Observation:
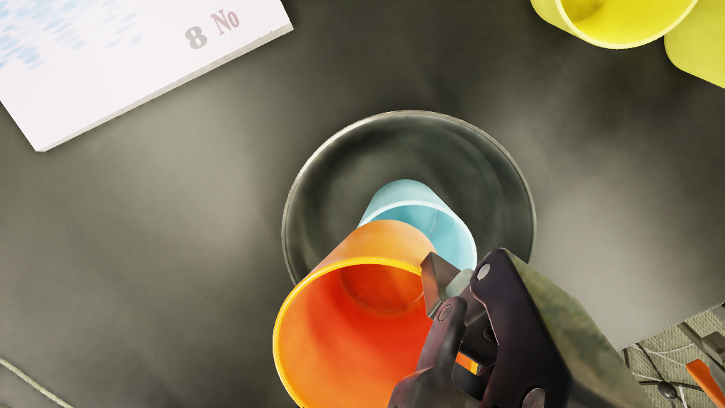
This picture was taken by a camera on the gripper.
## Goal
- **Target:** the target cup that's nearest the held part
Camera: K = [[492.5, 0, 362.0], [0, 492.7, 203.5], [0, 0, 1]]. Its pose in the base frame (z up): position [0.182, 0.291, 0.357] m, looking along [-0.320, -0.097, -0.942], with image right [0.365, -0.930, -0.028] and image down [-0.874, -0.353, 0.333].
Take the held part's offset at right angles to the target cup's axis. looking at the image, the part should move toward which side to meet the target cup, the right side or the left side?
the right side
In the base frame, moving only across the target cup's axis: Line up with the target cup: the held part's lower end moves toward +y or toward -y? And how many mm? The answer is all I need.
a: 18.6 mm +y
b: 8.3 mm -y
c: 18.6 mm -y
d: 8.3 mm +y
c
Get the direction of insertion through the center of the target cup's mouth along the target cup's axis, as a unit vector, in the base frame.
[0.00, 0.00, -1.00]
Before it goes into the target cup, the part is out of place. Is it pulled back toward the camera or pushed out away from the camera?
Pulled back
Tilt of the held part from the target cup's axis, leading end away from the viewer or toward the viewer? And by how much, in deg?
4° away
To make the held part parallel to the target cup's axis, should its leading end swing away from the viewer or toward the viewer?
toward
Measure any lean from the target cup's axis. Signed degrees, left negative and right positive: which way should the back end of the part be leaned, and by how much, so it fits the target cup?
+5°
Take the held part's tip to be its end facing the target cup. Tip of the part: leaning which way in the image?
Right
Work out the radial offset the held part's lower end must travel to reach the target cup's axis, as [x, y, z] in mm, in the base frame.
[-5.2, -18.6, 0.0]
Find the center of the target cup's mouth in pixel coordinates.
(411, 262)
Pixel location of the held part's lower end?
(387, 267)
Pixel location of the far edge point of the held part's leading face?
(392, 313)
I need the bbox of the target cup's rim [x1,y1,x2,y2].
[350, 204, 472, 314]
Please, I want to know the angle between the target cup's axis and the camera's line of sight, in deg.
26
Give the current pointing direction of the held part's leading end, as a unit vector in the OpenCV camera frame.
[0.11, -0.27, 0.96]
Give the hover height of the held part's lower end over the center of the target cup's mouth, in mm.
30.4
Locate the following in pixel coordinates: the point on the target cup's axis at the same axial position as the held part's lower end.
(415, 286)
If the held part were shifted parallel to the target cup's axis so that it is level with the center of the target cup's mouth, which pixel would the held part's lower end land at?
(386, 244)
